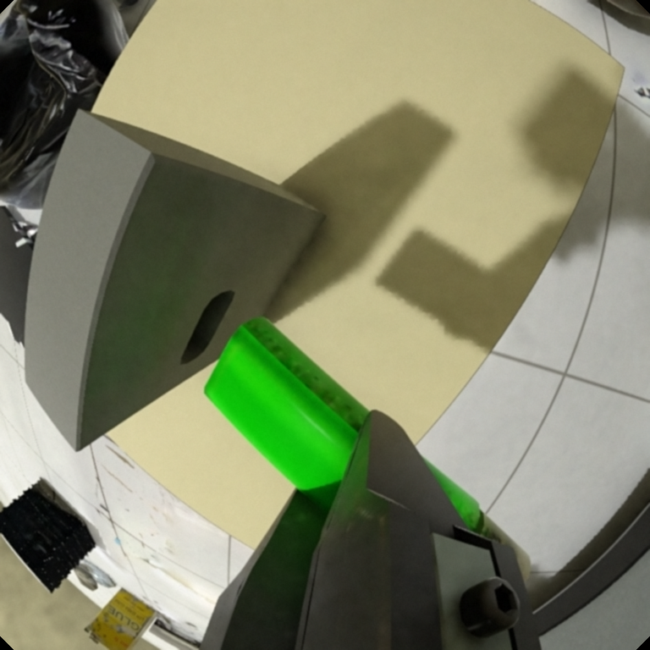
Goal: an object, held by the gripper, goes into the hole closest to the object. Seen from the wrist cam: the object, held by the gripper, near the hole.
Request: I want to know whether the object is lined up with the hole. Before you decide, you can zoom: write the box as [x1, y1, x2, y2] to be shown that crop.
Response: [110, 180, 410, 480]
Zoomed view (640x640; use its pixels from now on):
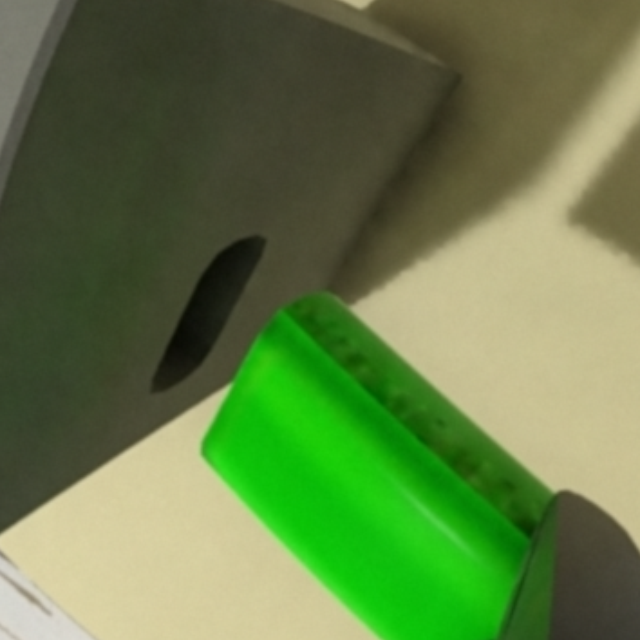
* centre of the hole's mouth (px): (207, 316)
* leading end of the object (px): (265, 377)
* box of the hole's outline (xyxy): [150, 235, 266, 393]
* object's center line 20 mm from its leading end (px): (402, 511)
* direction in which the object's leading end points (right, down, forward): [-0.74, -0.64, 0.22]
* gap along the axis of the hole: 14.2 mm
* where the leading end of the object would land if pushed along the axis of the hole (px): (171, 297)
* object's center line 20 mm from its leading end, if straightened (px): (416, 495)

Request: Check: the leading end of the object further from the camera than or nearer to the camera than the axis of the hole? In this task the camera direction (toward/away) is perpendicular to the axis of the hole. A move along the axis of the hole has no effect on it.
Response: nearer

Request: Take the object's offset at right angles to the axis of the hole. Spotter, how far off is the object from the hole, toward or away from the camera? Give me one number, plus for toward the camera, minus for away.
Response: +13.5 mm

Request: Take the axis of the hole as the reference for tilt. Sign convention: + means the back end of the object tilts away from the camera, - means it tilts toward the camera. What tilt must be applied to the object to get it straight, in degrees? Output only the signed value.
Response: +9

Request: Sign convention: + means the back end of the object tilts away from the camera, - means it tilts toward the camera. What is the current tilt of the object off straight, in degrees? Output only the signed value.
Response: -9

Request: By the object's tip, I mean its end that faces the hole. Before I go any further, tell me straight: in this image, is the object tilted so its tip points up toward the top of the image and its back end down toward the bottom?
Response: Yes

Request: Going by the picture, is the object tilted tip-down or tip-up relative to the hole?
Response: tip-up
